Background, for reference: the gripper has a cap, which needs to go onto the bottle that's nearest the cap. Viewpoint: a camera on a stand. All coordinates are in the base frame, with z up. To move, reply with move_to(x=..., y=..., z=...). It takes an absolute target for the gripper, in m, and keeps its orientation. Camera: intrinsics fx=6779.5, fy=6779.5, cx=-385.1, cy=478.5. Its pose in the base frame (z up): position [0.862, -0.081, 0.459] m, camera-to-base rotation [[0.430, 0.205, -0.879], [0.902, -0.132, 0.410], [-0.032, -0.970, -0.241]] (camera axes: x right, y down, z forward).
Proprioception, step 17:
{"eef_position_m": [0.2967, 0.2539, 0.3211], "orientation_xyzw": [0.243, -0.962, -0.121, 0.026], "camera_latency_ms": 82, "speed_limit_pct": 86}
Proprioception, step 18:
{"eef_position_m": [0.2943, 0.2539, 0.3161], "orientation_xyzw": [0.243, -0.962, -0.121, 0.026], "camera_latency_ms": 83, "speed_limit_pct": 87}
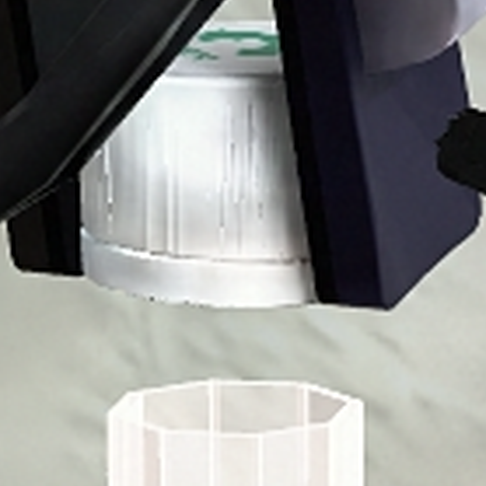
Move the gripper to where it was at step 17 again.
move_to(x=0.2967, y=0.2539, z=0.3211)
